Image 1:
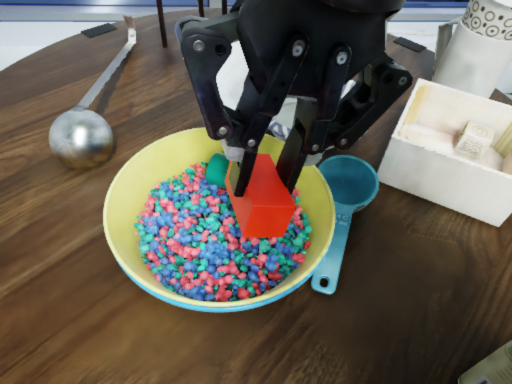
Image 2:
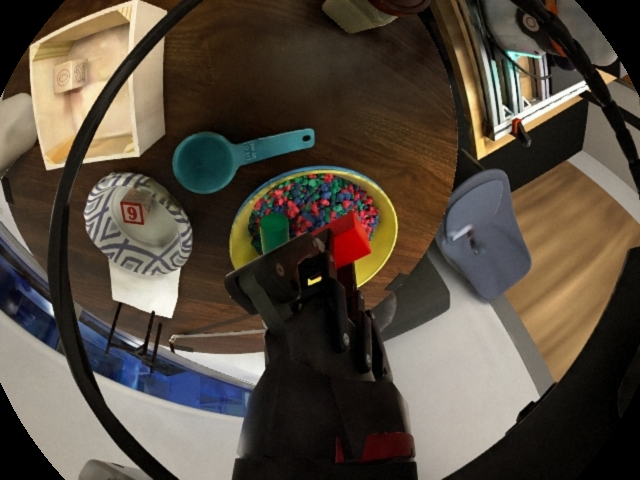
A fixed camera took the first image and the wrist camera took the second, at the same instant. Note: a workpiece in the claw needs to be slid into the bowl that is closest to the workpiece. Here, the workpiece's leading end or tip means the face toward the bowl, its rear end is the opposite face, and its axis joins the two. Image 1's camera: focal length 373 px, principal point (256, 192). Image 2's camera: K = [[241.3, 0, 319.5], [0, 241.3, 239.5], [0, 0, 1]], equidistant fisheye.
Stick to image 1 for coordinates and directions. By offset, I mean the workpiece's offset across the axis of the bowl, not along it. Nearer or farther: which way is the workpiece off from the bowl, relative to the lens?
Nearer
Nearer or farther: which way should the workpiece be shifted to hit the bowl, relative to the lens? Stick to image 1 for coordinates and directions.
Farther
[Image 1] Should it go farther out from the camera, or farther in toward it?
Farther out from the camera, 19.2 mm.
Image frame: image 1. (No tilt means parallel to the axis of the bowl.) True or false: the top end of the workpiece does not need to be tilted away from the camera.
True
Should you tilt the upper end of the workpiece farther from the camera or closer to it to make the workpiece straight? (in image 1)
closer
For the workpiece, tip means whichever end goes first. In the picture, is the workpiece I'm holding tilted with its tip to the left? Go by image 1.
Yes
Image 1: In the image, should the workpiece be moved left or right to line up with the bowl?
Left
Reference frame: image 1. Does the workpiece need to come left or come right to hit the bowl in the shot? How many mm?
Left, 21.7 mm
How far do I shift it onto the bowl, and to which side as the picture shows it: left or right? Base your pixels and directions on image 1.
21.7 mm to the left
